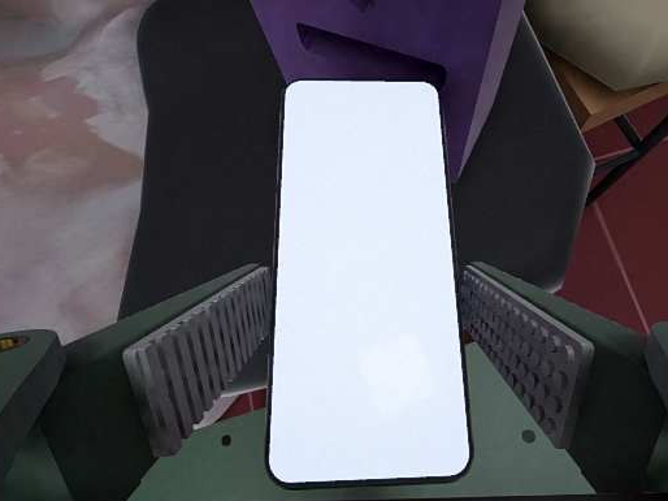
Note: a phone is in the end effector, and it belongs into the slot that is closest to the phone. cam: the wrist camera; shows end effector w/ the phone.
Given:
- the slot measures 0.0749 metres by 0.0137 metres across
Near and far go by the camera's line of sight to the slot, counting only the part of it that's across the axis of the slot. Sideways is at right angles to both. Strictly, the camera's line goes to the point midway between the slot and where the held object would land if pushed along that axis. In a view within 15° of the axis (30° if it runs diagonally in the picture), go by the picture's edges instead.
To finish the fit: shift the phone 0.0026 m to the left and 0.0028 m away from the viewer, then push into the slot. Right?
No. Tilt the phone's tail end 21.3° to the left and 17.8° away from the viewer, pivoting on its leading end. Turn it 7.4° anticlockwise, as seen from its tail end. Then make that move, and slide it straight in.

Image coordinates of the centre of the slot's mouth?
[369, 57]

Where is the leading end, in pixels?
[362, 85]

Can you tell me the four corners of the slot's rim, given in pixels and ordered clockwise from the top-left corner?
[293, 20], [447, 66], [444, 94], [304, 50]

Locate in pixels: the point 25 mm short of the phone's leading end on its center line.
[363, 132]

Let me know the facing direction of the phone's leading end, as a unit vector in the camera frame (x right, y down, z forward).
[-0.03, -0.97, 0.22]

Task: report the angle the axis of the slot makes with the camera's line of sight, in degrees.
50.4

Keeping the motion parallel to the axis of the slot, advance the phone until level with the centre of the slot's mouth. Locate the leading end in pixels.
[376, 57]

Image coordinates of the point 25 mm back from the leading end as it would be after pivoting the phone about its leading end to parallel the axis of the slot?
[337, 132]
